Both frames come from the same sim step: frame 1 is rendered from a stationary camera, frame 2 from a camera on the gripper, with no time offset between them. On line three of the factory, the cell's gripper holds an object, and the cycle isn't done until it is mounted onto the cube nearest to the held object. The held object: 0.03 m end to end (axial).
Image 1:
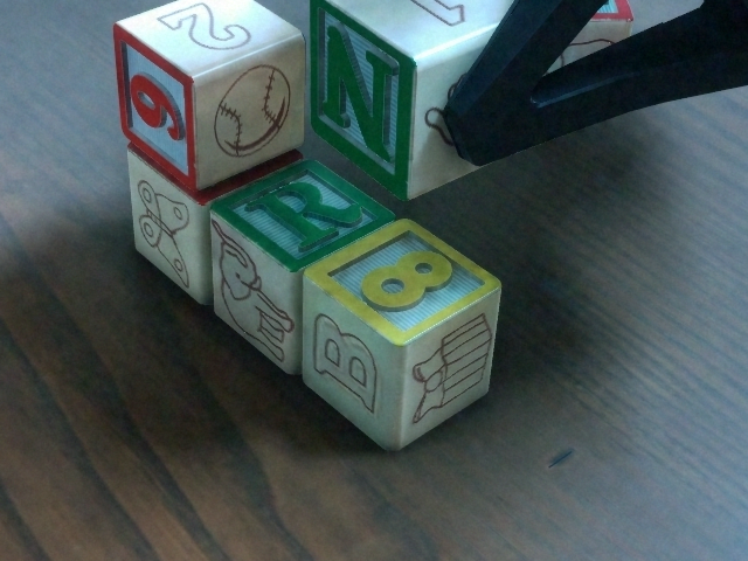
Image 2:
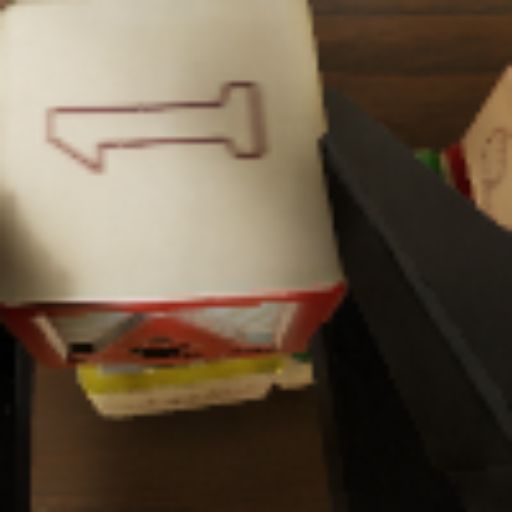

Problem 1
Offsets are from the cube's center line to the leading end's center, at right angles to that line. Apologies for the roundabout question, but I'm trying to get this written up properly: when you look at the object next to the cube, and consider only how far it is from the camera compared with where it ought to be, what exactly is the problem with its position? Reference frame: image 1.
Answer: It's too far from the camera

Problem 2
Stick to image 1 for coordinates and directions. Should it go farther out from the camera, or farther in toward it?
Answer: Farther in toward the camera, 0.9 mm.

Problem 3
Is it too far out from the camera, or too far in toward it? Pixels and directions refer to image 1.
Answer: Too far out from the camera, 0.9 mm.

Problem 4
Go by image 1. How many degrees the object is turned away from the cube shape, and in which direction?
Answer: 4.4° clockwise

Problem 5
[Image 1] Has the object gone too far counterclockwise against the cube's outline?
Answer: No

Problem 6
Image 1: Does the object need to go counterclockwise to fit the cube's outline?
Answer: Yes

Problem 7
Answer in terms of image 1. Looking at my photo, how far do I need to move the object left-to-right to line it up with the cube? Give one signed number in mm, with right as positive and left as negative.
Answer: -1.4 mm
